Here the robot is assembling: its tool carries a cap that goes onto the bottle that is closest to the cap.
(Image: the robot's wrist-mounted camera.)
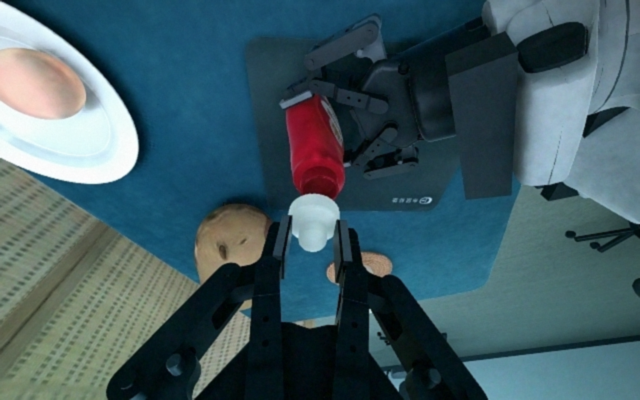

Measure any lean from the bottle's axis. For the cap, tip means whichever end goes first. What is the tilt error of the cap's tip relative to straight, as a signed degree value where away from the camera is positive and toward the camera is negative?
+4°

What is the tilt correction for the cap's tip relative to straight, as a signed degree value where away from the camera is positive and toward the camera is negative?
-4°

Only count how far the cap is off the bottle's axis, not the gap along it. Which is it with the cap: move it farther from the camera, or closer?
Move it closer to the camera, 12.2 mm.

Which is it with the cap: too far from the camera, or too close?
Too far from the camera, 12.2 mm.

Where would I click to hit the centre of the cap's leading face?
(314, 213)

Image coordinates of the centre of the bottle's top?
(319, 191)

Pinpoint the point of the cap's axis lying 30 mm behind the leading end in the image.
(312, 243)

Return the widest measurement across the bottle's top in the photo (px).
39 px

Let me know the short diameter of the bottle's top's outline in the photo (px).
30 px

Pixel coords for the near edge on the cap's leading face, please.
(313, 193)

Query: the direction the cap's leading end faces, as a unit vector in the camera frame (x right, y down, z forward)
[0.02, -0.63, 0.78]

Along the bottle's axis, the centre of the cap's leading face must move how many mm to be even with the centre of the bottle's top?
11.8 mm

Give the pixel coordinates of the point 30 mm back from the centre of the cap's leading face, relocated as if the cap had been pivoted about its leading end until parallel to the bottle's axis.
(315, 245)

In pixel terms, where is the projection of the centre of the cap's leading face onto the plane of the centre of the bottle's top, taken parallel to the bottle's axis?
(313, 202)
